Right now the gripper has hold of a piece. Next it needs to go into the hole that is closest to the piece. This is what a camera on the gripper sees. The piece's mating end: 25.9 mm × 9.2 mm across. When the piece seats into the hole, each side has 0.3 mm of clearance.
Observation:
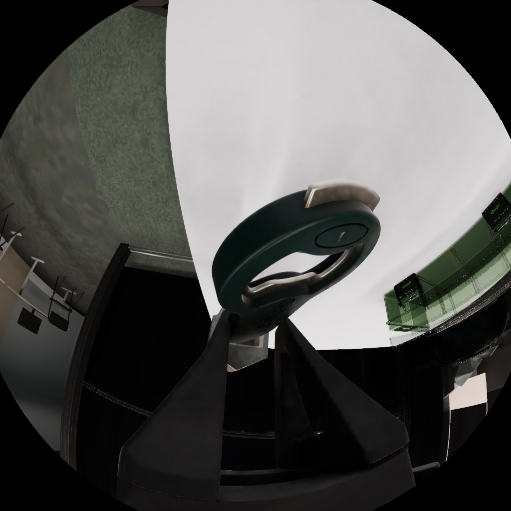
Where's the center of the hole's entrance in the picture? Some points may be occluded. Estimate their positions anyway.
[240, 336]

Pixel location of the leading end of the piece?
[244, 334]

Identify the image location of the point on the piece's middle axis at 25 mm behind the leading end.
[255, 321]

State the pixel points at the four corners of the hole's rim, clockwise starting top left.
[221, 326], [260, 332], [259, 346], [218, 340]

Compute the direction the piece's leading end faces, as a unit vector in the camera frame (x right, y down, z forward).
[-0.26, 0.60, 0.76]

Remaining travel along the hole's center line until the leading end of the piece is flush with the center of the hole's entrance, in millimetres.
15.0 mm

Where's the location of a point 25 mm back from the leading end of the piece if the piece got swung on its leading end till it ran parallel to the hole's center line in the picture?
[255, 322]

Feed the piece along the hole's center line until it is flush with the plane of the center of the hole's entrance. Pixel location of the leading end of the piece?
[239, 339]

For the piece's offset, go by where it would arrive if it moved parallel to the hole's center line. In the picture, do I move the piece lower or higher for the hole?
Move it higher in the picture.

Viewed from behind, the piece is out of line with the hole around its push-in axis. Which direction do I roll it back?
Clockwise

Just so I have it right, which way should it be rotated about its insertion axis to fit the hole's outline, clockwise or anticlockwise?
Clockwise

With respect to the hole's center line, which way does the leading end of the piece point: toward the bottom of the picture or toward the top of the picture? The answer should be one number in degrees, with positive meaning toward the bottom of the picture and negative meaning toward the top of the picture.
1

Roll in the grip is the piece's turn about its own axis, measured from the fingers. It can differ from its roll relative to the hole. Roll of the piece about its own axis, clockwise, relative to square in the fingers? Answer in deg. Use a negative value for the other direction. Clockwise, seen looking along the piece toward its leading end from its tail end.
-22

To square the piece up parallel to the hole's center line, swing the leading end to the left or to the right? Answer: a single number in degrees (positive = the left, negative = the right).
1
